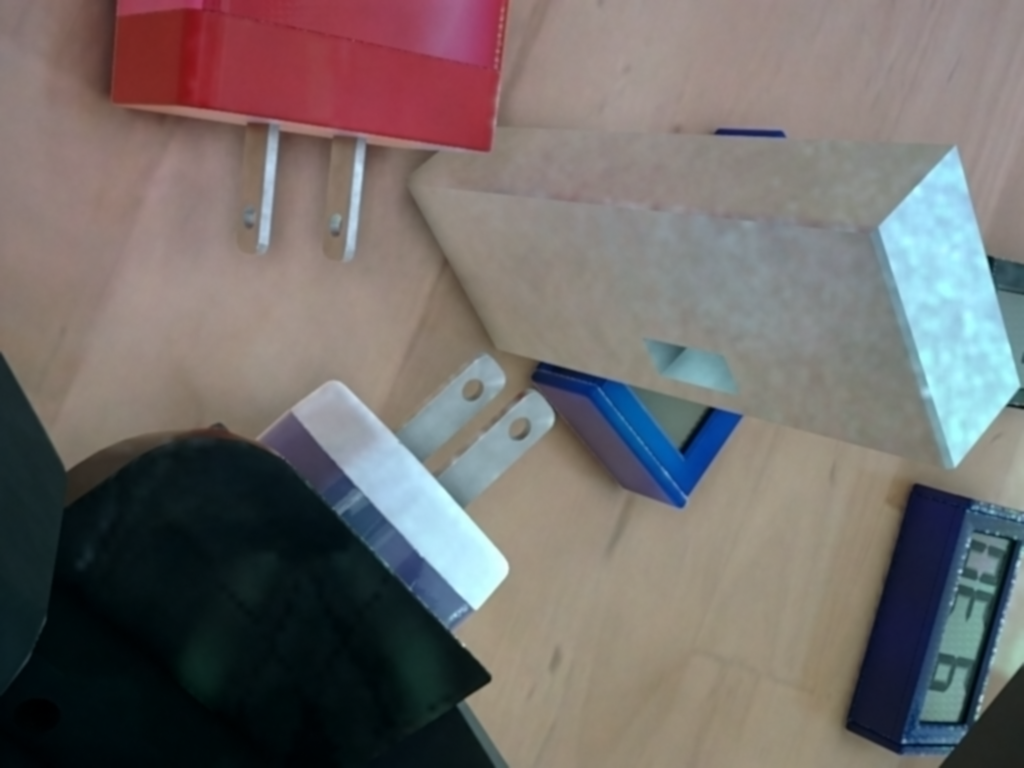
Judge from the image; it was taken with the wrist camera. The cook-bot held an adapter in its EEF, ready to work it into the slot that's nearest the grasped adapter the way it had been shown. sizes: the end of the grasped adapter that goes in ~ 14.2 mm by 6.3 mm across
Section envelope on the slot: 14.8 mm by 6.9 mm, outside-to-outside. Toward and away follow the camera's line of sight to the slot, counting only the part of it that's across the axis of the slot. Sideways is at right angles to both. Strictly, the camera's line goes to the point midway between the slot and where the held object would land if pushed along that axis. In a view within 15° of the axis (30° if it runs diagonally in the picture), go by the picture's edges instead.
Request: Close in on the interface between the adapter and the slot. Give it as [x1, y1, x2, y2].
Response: [270, 150, 870, 750]
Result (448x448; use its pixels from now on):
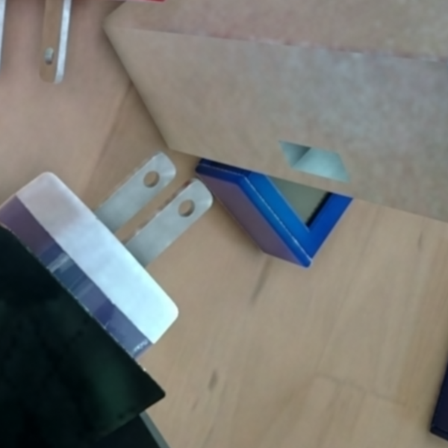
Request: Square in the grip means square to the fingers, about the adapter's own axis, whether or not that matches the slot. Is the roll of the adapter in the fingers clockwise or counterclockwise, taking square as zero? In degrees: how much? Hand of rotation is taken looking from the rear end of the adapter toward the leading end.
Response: 7° clockwise
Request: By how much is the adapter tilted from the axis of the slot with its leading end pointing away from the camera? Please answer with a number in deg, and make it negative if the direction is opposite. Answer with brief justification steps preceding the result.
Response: If it were straight, the adapter would be seen about 67° from end-on
It's seen about 83° from end-on
Its rear end leans 83 - 67 = 16° away from the camera, so its leading end points toward the camera
=> -16
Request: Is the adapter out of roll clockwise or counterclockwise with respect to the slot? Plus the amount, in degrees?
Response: 3° clockwise
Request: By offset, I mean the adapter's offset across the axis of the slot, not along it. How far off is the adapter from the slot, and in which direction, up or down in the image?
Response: 14.0 mm up
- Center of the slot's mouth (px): (313, 161)
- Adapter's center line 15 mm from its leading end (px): (121, 233)
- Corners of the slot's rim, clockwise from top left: (277, 139), (338, 153), (351, 183), (291, 168)
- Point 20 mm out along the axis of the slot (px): (241, 235)
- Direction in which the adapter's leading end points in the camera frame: [0.73, -0.67, 0.12]
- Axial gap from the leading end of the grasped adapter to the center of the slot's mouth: 19.2 mm
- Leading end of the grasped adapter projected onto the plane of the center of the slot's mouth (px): (258, 104)
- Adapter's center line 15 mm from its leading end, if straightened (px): (125, 231)
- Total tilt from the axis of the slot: 16°
